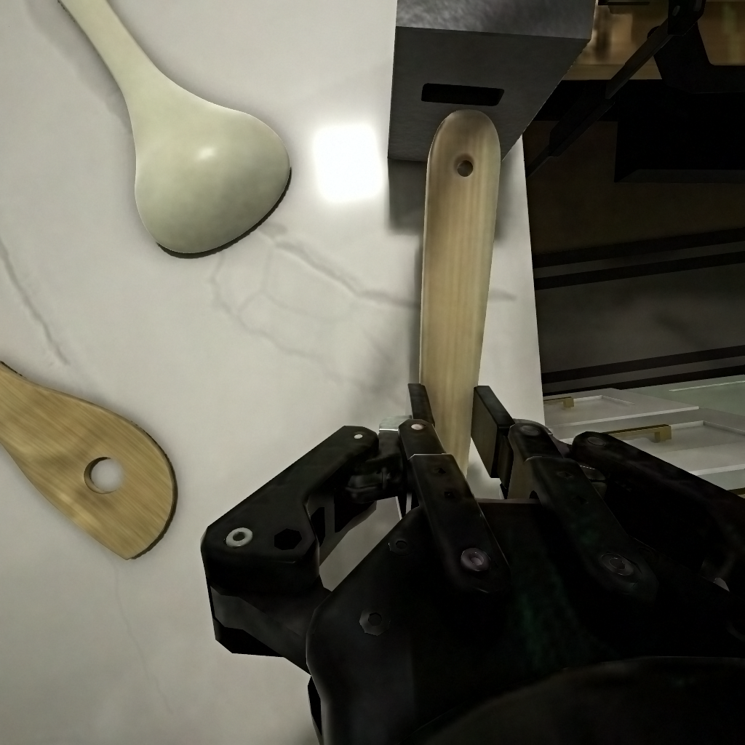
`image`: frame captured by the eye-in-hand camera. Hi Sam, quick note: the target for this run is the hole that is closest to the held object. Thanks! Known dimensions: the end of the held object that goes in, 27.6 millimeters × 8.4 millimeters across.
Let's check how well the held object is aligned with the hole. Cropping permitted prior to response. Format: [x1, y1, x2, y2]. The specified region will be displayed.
[240, 0, 660, 420]
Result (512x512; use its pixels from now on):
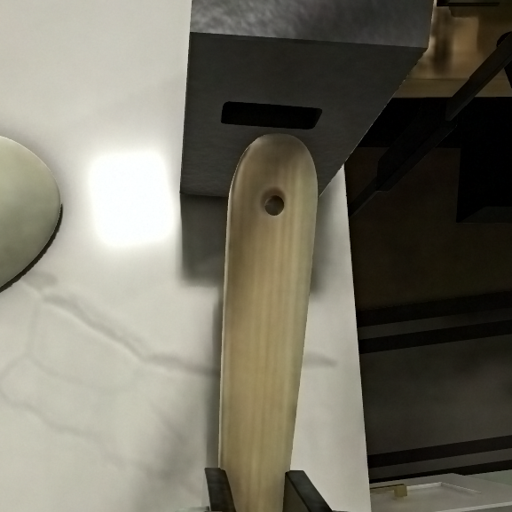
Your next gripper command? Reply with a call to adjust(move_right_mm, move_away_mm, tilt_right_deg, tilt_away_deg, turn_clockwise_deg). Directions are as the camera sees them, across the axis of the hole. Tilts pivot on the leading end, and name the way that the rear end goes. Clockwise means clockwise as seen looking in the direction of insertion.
adjust(-2.8, 2.1, 0, -4, -1)
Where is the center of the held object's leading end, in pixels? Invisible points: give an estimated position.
[277, 137]
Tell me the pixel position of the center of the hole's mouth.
[270, 116]
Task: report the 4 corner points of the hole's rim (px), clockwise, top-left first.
[223, 101], [324, 107], [313, 130], [219, 123]
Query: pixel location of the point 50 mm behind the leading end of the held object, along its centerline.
[263, 303]
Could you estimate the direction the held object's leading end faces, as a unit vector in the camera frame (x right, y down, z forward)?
[0.05, -0.98, -0.17]
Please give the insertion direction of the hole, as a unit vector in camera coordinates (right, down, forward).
[0.07, -0.99, -0.10]
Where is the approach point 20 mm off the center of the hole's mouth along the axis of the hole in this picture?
[264, 182]
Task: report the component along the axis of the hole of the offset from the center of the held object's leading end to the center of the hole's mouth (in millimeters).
7.7 mm
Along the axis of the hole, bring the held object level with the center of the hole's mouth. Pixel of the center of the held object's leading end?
[279, 111]
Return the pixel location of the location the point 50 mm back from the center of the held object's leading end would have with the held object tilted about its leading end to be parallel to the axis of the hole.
[262, 301]
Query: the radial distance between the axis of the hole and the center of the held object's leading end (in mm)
3.5 mm
